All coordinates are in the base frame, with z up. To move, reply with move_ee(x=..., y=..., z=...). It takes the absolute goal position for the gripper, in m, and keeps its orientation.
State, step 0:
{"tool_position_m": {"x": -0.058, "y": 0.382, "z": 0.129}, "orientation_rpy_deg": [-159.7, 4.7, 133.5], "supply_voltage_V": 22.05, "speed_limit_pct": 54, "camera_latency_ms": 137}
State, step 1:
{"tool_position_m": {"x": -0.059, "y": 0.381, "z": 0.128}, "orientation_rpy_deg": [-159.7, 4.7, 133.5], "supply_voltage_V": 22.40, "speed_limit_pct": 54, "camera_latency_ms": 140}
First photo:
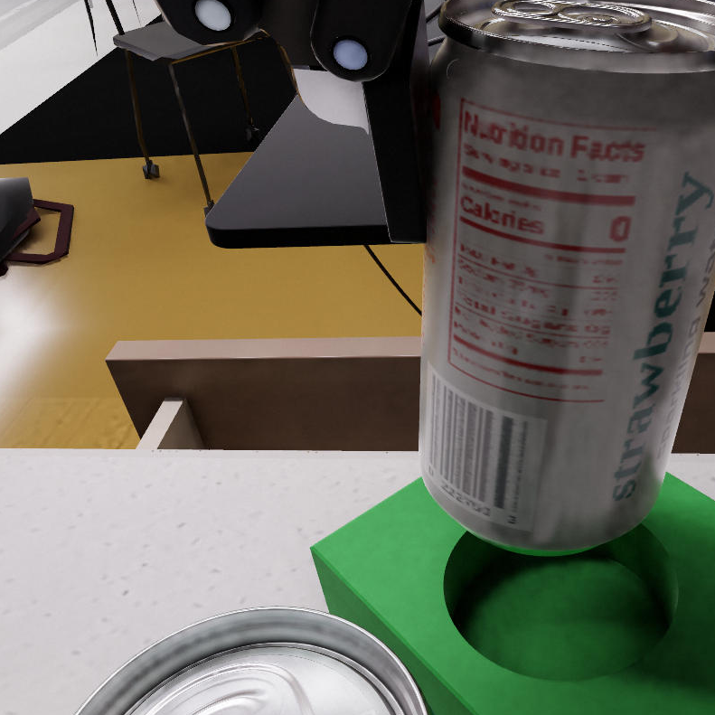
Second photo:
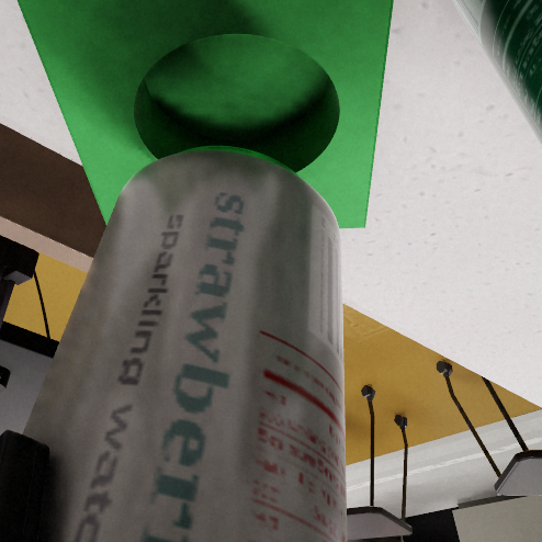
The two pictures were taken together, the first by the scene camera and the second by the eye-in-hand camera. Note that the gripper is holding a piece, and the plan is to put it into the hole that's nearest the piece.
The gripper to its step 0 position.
move_ee(x=-0.058, y=0.382, z=0.129)
